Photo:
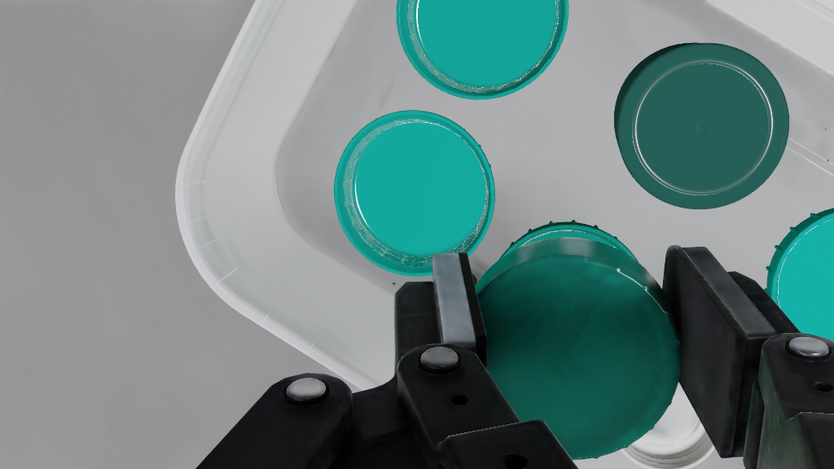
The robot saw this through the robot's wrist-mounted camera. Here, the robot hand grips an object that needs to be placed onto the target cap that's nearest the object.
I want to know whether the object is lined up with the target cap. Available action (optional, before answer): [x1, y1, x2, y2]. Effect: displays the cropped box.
[290, 39, 720, 469]
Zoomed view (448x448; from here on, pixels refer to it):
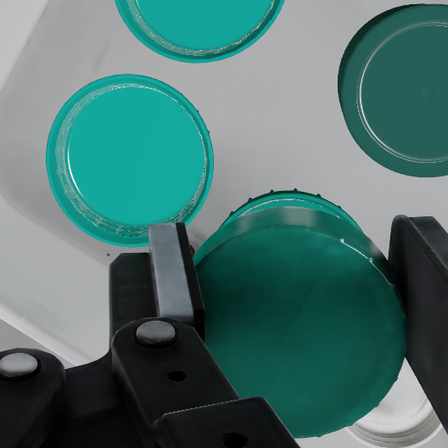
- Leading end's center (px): x=288, y=314
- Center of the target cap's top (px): x=287, y=276
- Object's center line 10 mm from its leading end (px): x=288, y=335
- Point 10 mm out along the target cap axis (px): x=287, y=287
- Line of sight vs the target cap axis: 15 degrees
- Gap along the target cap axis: 49.8 mm
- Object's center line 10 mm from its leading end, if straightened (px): x=288, y=331
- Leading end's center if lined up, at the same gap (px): x=287, y=346
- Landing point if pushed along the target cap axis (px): x=288, y=250
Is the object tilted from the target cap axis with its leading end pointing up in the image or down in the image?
Up
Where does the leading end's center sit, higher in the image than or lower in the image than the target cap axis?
Higher
